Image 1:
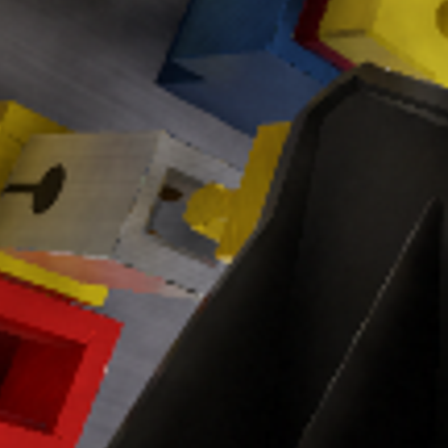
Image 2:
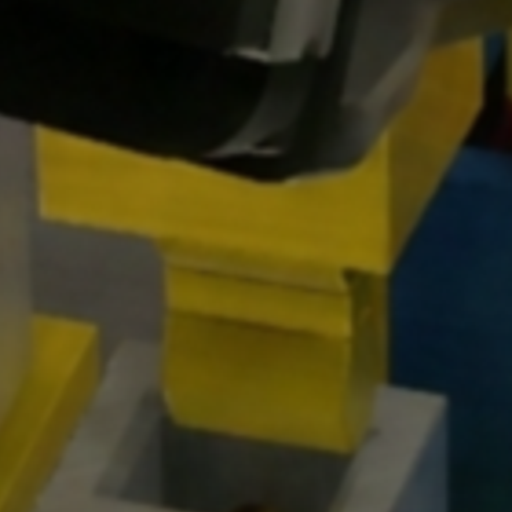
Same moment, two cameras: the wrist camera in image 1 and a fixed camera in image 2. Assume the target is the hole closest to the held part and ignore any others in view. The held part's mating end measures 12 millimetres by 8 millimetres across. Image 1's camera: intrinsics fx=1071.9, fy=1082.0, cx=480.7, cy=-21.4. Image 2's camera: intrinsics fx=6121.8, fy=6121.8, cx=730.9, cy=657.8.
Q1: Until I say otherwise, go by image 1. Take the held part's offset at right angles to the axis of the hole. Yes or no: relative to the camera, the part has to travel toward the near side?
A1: Yes
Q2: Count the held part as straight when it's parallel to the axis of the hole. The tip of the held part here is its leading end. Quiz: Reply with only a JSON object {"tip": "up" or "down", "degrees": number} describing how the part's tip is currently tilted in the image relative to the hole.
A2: {"tip": "down", "degrees": 3}
